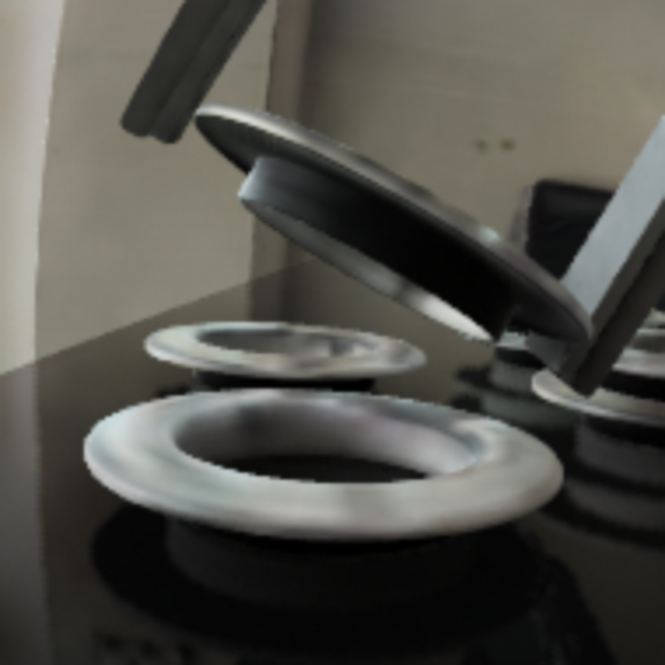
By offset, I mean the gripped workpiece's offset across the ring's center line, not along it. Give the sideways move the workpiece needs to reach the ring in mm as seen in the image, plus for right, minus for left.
-4.3 mm

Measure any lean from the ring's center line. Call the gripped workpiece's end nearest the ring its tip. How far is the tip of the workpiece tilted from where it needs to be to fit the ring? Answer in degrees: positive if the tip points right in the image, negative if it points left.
-25°

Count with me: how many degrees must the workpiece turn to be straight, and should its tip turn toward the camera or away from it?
9 degrees, away from the camera.

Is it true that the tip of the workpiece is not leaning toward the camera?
No

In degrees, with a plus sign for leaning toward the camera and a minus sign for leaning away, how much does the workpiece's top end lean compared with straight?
-9°

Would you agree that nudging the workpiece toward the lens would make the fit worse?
No

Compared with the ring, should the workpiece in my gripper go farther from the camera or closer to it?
It should go closer to the camera.
